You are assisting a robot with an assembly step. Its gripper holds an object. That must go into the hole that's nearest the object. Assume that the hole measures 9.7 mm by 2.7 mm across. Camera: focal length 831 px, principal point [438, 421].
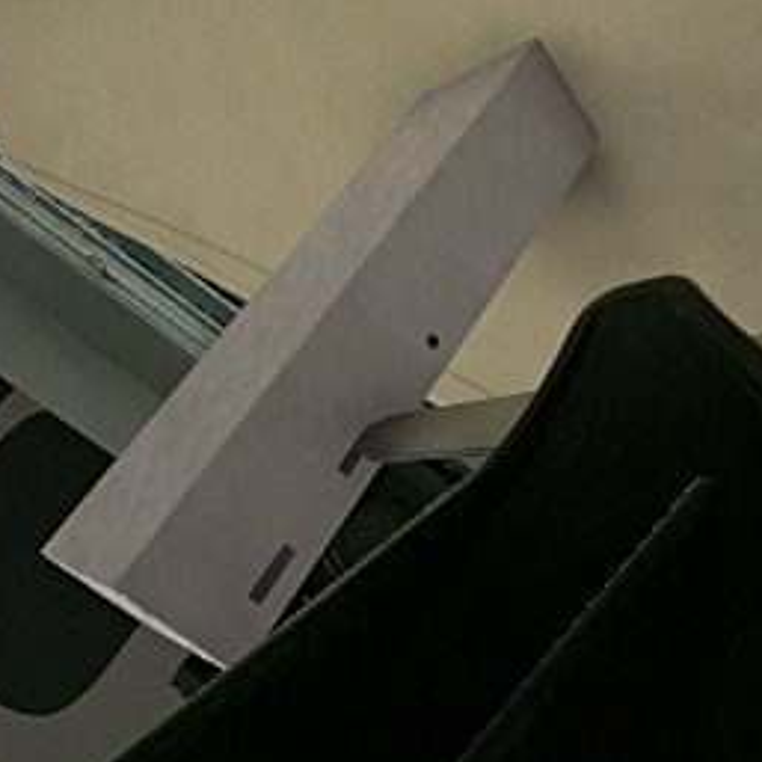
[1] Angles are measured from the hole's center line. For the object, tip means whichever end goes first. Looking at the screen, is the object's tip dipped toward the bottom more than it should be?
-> Yes

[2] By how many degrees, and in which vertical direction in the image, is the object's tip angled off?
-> 6° down

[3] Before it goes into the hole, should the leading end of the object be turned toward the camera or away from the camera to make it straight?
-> away

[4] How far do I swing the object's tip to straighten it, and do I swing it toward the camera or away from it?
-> 8°, away from the camera

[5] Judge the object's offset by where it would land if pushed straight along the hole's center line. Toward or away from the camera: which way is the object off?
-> Toward the camera

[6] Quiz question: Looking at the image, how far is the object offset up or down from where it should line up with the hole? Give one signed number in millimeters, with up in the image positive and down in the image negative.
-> +1.4 mm

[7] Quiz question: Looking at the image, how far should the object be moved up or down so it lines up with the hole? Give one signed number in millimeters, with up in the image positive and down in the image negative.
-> -1.4 mm
